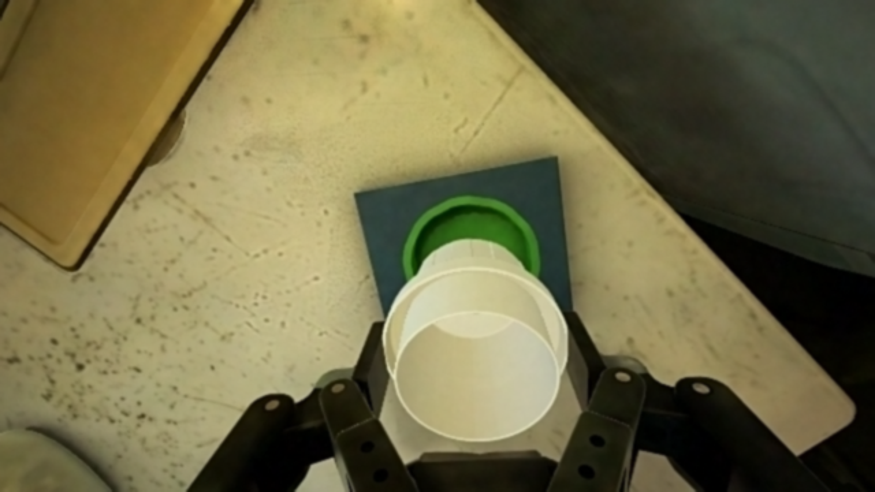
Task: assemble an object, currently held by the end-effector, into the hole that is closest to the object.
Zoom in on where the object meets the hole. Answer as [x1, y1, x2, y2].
[360, 120, 650, 410]
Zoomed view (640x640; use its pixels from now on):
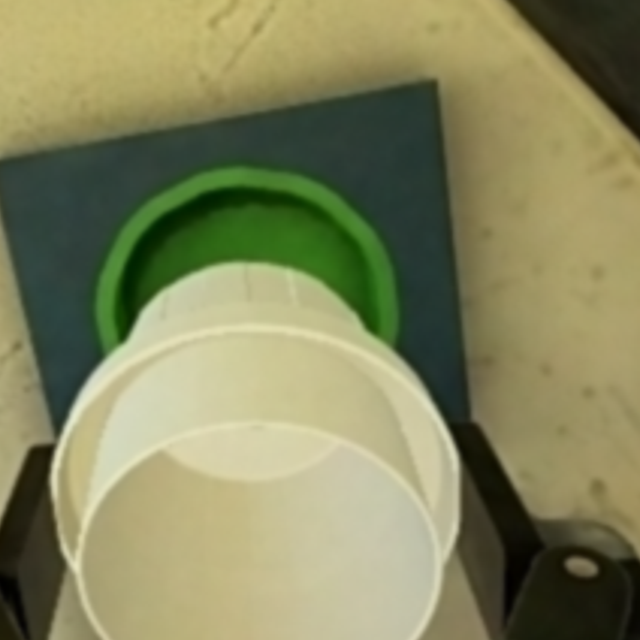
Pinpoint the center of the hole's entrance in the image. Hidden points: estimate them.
(245,317)
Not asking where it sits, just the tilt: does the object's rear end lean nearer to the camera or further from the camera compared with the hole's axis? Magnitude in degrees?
Further, 6°
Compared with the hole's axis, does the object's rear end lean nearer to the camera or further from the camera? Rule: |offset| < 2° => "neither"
Further
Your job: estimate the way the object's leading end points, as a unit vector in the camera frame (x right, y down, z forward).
[0.06, -0.38, 0.92]
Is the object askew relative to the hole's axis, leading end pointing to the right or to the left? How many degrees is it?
0°
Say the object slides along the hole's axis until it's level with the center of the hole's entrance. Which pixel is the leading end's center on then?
(245,368)
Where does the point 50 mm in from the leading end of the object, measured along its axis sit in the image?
(253,517)
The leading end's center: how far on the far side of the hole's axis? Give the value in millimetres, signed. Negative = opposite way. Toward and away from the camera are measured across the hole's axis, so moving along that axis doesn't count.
13
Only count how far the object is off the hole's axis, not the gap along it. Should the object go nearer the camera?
Yes
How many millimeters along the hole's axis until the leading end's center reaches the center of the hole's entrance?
5 mm
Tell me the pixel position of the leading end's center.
(246,376)
